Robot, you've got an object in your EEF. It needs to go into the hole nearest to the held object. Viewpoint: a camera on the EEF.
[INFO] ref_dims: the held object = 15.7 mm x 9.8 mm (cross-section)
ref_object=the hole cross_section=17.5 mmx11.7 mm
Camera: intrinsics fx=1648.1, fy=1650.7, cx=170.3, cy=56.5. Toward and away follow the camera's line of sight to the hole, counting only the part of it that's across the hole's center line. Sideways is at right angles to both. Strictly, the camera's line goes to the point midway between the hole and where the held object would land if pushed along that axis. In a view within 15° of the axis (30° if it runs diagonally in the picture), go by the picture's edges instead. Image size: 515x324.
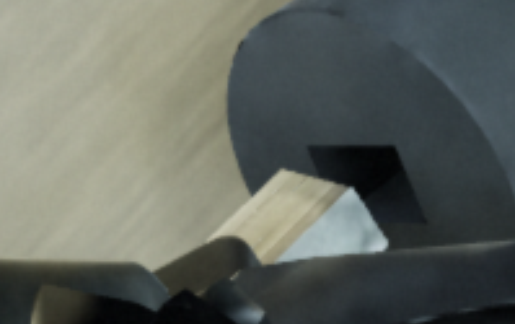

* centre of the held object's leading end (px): (335, 204)
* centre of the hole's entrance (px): (365, 184)
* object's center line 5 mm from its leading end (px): (310, 229)
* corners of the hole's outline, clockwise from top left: (306, 145), (397, 145), (427, 224), (336, 219)
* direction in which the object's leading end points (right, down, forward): [0.70, -0.62, 0.36]
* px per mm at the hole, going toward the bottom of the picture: 7.5
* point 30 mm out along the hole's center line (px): (211, 302)
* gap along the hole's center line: 8.3 mm
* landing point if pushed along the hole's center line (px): (376, 173)
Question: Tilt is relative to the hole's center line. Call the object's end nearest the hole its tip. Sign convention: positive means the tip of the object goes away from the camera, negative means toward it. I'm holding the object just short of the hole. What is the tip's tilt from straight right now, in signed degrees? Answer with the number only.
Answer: -13.4
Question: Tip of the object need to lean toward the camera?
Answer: No
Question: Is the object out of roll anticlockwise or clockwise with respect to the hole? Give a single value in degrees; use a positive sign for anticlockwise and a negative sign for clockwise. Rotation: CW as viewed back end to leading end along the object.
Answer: -2.9
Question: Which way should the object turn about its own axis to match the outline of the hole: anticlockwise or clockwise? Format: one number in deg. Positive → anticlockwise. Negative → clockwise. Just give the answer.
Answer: +2.9
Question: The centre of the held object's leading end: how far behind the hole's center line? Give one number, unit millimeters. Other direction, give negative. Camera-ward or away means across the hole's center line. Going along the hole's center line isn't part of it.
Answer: -3.4
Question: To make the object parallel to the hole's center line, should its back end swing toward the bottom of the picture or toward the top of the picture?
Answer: up
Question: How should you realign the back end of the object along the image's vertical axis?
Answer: Tilt it up
